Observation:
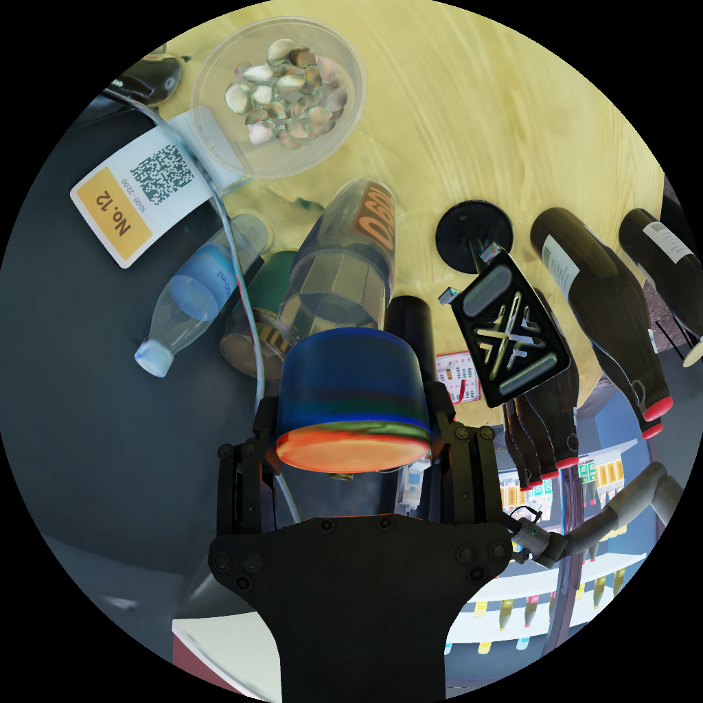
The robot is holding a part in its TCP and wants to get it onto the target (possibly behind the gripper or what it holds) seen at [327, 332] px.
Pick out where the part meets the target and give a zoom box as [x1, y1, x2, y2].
[170, 210, 480, 520]
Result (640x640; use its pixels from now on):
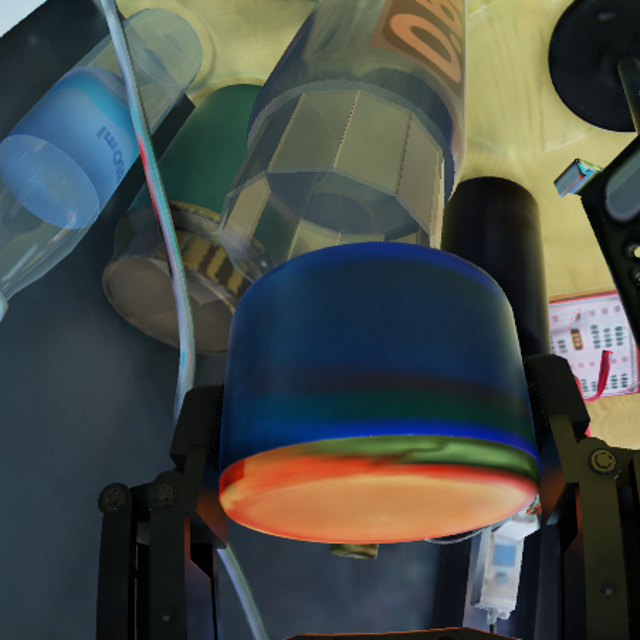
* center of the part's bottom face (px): (372, 337)
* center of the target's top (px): (324, 253)
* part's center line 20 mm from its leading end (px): (376, 419)
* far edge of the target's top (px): (316, 314)
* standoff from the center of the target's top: 20.6 mm
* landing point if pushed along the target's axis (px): (384, 267)
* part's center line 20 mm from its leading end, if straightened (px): (358, 419)

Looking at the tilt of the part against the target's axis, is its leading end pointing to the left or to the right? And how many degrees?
10° left

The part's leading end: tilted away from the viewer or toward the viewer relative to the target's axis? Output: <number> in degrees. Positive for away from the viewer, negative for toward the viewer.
3

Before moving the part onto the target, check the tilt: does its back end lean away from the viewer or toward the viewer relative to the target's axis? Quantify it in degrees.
3° toward
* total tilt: 11°
